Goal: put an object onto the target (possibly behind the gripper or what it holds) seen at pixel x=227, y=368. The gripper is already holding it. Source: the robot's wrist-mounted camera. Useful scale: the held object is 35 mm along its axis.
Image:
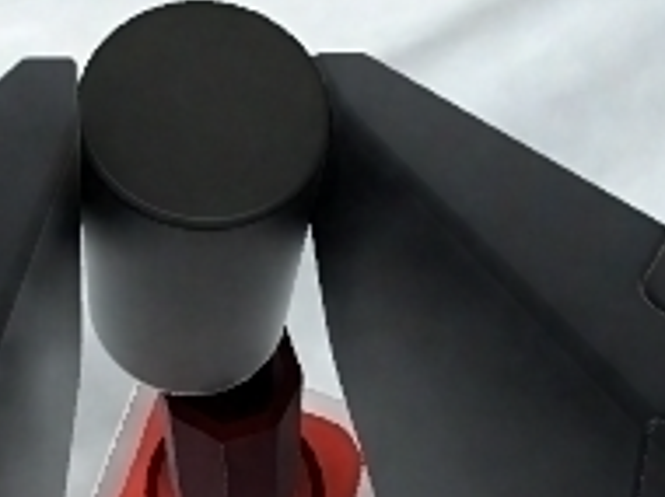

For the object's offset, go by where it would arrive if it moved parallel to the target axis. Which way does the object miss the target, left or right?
left
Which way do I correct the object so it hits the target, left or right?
right
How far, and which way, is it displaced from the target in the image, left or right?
3 mm left
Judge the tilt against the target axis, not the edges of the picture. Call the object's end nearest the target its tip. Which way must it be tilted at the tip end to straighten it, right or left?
right
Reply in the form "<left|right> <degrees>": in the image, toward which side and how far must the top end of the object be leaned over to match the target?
left 3.7
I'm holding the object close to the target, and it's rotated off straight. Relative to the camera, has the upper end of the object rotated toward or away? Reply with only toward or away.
toward
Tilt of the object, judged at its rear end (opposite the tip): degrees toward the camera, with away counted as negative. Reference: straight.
4.3°
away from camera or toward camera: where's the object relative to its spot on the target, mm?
away from camera, 4 mm
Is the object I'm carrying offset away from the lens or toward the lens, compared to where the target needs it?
It's offset away from the lens.
